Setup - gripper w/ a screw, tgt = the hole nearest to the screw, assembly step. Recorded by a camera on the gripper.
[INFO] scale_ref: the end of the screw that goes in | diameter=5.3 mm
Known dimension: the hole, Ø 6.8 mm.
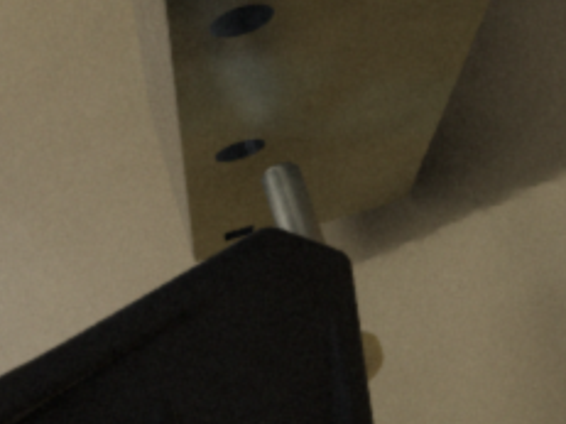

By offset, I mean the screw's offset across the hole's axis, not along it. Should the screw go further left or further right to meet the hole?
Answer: left
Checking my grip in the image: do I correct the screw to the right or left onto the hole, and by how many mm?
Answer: Left, 4.0 mm
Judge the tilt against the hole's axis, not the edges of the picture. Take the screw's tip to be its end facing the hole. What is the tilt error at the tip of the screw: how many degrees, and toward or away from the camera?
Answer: 10° away from the camera
